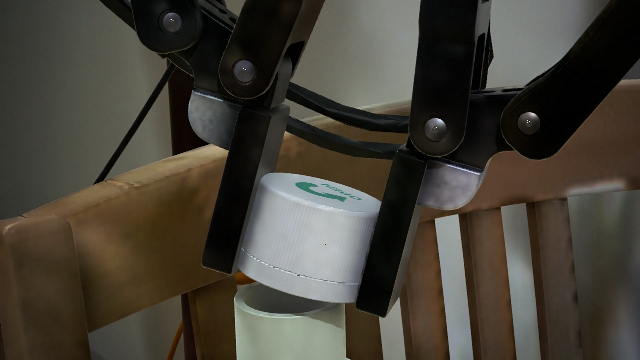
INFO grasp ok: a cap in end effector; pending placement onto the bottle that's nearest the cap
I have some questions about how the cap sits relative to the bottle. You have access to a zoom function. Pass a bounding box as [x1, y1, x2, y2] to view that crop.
[160, 100, 420, 360]
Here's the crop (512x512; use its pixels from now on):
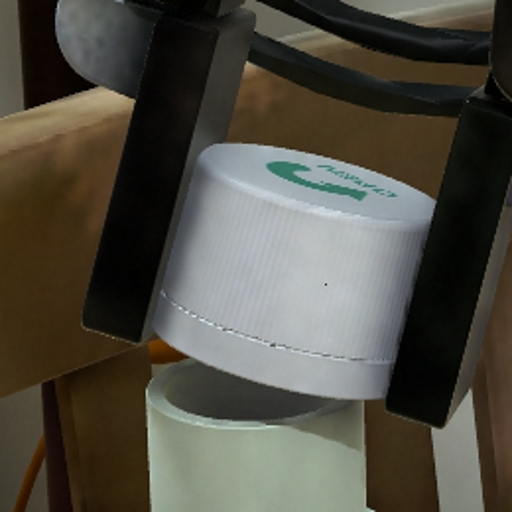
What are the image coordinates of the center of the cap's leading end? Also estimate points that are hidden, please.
(279, 352)
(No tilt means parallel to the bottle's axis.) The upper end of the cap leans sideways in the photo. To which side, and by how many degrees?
Right, 15.8°
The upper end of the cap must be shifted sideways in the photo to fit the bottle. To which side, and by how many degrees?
Left, 15.8°
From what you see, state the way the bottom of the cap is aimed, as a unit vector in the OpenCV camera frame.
[-0.25, 0.95, 0.19]
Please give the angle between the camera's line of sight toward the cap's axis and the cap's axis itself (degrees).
75.3
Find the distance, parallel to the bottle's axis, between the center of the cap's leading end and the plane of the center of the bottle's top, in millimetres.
5 mm
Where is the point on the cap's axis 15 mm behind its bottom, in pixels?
(311, 228)
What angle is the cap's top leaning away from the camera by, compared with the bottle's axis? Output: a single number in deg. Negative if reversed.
+5.6
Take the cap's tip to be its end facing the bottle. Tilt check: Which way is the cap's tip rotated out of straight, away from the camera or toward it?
The tip is rotated 5.6° toward the camera.
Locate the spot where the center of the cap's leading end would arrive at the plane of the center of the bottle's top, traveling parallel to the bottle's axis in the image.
(280, 393)
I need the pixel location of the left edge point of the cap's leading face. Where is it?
(148, 321)
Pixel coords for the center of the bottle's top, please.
(254, 385)
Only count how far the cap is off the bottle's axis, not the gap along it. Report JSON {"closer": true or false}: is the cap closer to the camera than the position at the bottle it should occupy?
{"closer": true}
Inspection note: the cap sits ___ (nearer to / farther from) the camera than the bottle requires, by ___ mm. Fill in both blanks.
Nearer to, 3 mm
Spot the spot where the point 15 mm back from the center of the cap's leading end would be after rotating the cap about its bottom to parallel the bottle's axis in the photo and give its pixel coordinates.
(275, 228)
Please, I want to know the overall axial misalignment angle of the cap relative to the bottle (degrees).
16.8
